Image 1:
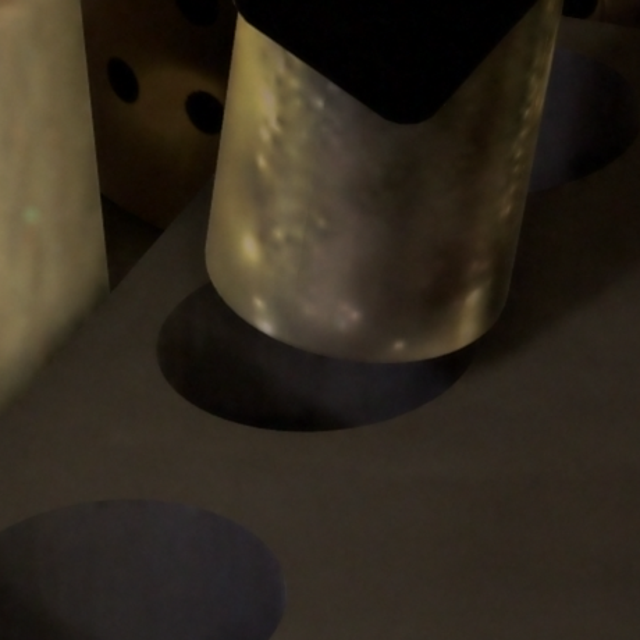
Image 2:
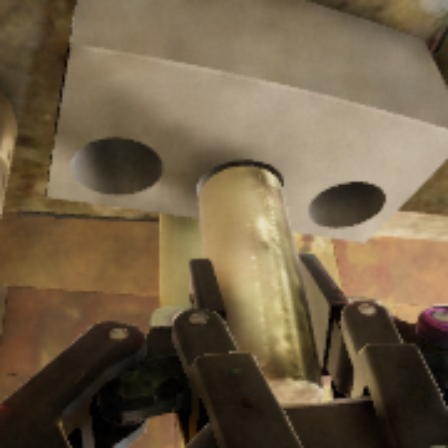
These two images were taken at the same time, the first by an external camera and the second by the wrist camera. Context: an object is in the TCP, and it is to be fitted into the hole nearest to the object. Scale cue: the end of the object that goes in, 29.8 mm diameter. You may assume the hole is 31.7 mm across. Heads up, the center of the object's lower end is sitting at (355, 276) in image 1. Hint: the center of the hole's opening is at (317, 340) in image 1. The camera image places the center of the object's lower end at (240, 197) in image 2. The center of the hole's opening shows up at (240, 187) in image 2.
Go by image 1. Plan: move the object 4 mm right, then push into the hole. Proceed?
No. That move goes the wrong way. Tilt the object's rear end 10 degrees left and 3 degrees away from the camera, pivoting on its leading end. Move the object 4 mm left. Then push it straight in.
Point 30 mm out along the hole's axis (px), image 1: (300, 73)
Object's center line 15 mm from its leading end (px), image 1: (376, 147)
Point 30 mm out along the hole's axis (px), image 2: (247, 260)
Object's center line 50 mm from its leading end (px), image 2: (259, 317)
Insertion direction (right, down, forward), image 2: [0.03, -0.84, 0.54]
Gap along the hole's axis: 7 mm
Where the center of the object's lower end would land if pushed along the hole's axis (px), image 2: (238, 181)
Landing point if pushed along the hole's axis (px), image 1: (359, 336)
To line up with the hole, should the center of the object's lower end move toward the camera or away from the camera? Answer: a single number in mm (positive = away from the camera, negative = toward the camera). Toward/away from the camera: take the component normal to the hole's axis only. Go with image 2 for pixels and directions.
4
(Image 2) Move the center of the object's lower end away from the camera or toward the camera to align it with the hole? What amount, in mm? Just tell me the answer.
Away, 4 mm
